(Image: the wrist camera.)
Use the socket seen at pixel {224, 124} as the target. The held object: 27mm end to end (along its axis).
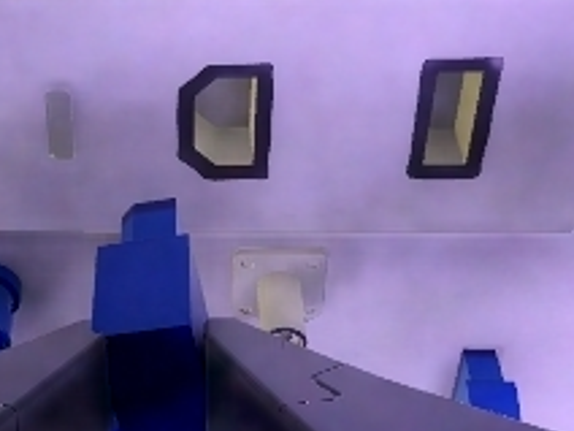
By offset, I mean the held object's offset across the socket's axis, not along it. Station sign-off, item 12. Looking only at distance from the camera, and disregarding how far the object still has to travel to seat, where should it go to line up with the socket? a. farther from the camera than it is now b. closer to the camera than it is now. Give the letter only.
a
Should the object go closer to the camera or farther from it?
Farther
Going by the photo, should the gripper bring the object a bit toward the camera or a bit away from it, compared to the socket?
A bit away from the camera, 3.2 mm.
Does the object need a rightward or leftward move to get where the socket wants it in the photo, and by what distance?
Rightward, 10.2 mm
